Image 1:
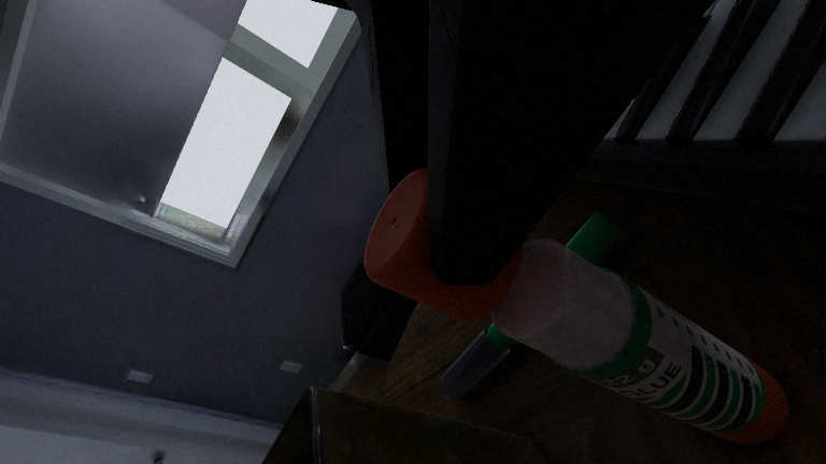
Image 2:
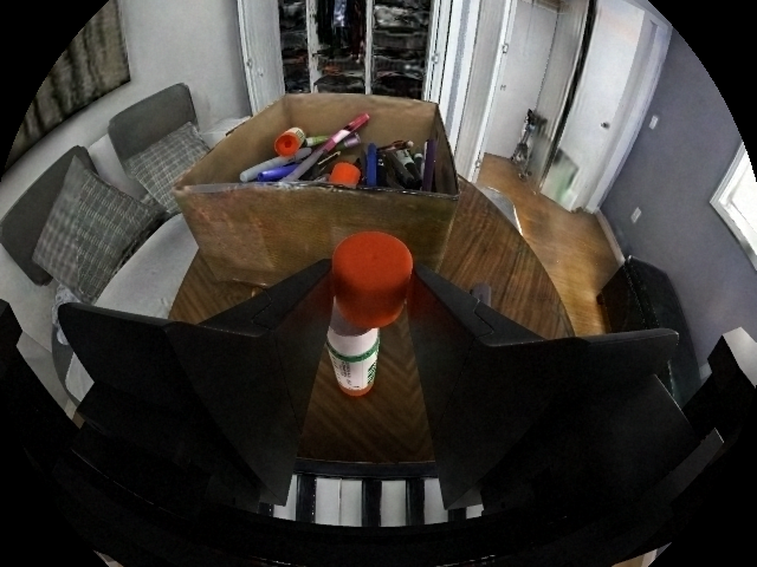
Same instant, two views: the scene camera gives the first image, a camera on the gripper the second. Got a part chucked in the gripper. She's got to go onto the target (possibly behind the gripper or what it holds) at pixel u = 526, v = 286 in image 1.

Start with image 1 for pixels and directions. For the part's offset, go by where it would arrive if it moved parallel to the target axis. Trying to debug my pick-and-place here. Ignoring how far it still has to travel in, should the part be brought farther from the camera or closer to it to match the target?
Closer
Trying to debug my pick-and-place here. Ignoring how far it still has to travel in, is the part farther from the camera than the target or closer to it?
Farther
